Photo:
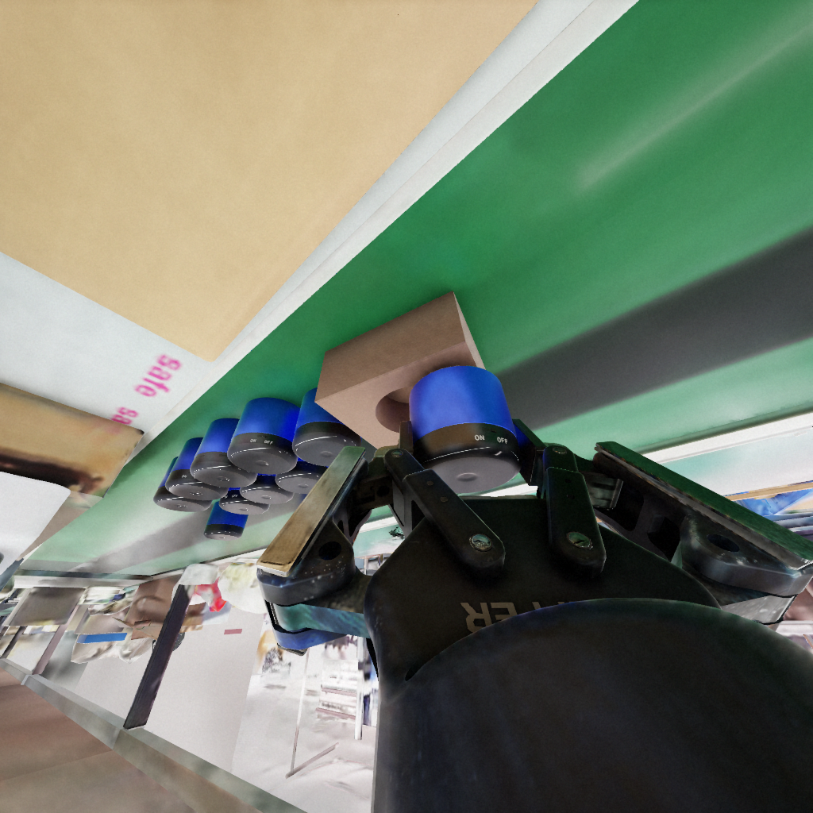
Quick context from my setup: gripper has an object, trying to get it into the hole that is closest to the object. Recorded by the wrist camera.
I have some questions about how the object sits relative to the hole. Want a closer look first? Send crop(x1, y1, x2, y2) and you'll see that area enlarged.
crop(280, 200, 590, 510)
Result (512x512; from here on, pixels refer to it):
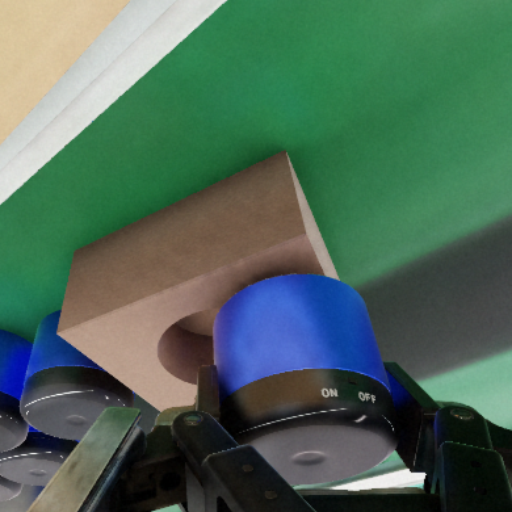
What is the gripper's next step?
Move the object 27 mm to the left and 20 mm away from the viewer. Then push it straight in.
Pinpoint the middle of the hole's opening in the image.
(225,352)
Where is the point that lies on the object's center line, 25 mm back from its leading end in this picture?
(297,381)
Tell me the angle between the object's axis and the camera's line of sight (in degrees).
52.1°
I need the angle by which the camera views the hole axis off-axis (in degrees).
54.7°
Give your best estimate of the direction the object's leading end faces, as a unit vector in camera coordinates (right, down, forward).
[-0.01, -0.80, 0.60]
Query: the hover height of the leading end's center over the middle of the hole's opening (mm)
6 mm
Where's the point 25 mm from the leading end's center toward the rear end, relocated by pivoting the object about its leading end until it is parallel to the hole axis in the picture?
(298,381)
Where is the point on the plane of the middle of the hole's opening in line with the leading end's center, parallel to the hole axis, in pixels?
(286,316)
